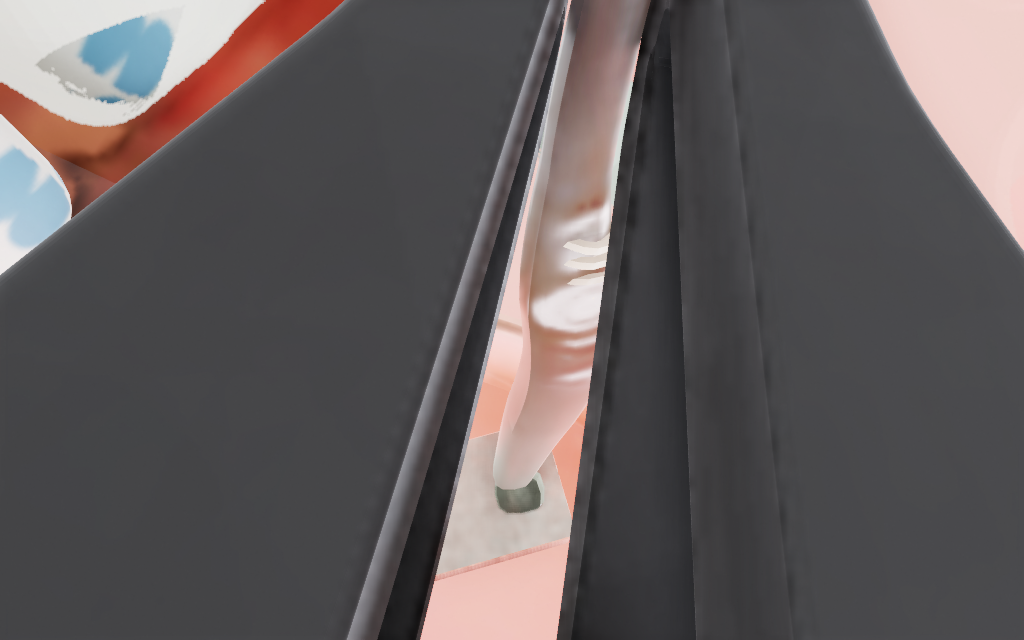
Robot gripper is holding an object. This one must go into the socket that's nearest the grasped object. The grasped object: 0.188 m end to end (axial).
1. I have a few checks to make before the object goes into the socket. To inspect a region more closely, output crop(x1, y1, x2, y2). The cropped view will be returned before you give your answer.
crop(430, 410, 560, 540)
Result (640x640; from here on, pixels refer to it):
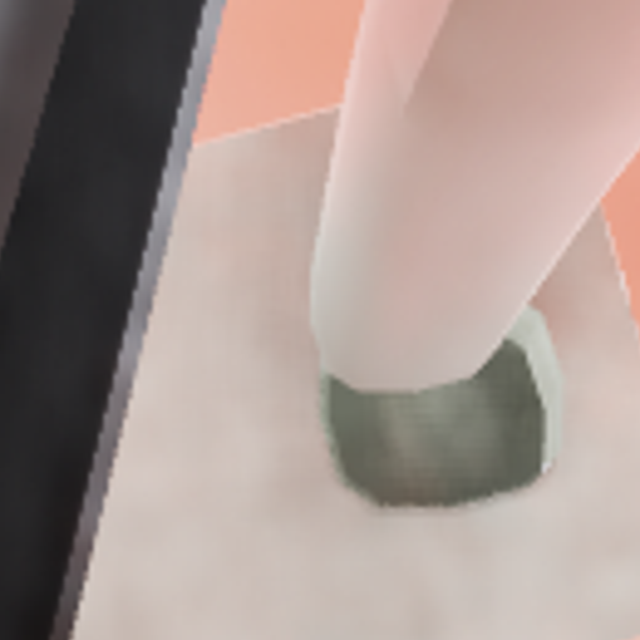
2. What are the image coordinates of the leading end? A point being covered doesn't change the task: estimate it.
(404, 309)
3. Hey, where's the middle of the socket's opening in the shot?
(440, 397)
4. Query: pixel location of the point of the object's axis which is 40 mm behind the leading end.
(481, 68)
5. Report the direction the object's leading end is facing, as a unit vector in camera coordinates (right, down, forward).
[-0.07, 0.36, 0.93]
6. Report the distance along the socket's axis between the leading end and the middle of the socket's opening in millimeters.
Hard to tell when looking along the axis: about 2 to 24 mm. A side view would help.
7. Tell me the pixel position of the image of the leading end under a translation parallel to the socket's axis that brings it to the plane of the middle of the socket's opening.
(399, 325)
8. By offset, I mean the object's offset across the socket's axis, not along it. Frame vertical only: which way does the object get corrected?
Toward the bottom
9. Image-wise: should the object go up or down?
Down
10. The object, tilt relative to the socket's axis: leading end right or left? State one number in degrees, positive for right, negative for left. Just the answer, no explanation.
-1
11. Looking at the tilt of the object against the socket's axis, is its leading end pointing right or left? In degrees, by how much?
left, 1°
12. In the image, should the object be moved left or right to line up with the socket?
Right
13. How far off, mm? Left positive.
1.8 mm
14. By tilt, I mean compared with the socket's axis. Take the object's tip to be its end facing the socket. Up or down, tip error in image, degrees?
Down 4°
